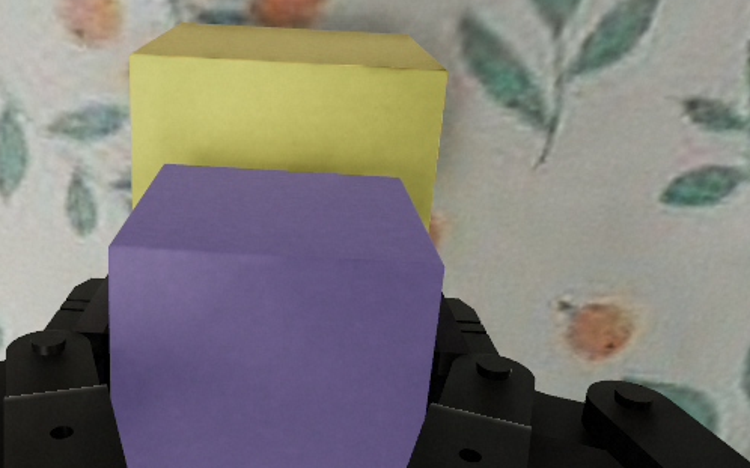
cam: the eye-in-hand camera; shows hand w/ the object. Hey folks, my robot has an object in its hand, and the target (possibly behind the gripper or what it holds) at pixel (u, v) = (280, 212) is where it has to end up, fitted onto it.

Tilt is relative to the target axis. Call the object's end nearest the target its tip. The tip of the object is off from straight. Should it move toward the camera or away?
toward
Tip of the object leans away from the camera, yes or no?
Yes
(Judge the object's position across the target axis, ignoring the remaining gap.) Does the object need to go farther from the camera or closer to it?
Closer to the camera, by 11 mm.
